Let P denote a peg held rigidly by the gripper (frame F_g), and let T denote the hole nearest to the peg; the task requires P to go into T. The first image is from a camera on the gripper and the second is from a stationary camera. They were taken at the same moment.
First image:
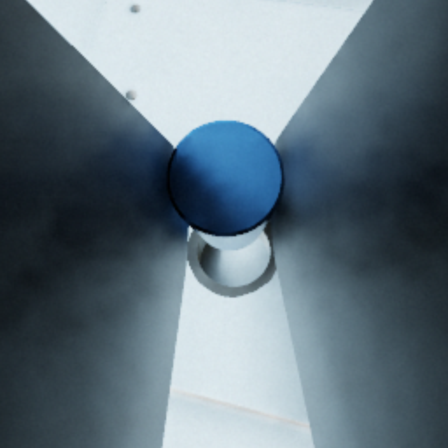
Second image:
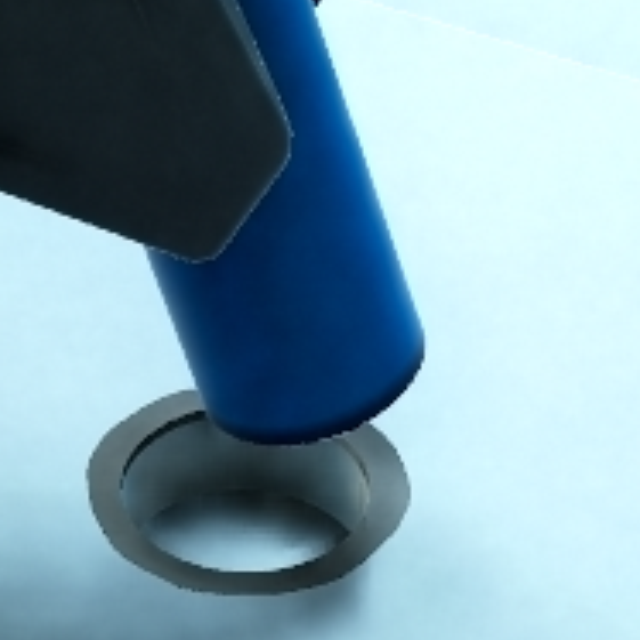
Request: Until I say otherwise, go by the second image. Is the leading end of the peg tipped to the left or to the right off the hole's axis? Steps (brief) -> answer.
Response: Leading end at (315, 372)
10 mm back along its center line: (274, 260)
If it were straight, that would be at (318, 258)
The difference has a component of 43.5 px to the left
At about 15.11 px/mm, that's 43.5 / 15.11 = 2.9 mm
Its top leans asin(2.9 / 10) = 17° that way, so its leading end points to the right
Answer: right
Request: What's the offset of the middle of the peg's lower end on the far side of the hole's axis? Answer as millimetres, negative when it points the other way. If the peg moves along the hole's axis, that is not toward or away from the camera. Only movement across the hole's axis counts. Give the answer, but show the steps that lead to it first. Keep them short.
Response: The second image: leading end at (315, 372), hole at (245, 486)
The first image: leading end at (229, 214), hole at (233, 250)
Let g be the gap along the axis, d the offset away from the second image's camera, and s the offset to the right in the second image
s ≈ 4.6 mm
In the second image it looks 7.8 mm out along the axis: 0.74 g + 0.67 d - 0.01 s = 7.8
In the first image it looks 0.1 mm across the axis (right is positive): -1.0 d - 0.08 s = 0.1
Solving: g = 11.0 mm, d = -0.5 mm
Answer: -0.5
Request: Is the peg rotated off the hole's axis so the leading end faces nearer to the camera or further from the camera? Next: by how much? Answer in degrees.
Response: 2° nearer
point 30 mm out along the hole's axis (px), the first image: (227, 198)
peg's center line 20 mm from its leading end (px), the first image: (228, 203)
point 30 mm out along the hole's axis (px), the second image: (251, 146)
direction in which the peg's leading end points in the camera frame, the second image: [0.23, 0.73, 0.65]
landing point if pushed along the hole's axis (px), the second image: (312, 492)
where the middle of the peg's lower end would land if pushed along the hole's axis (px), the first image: (231, 232)
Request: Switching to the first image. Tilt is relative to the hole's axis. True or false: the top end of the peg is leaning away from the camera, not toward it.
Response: False
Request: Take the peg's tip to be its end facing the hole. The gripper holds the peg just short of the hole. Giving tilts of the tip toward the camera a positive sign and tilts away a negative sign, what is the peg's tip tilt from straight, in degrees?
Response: -17°
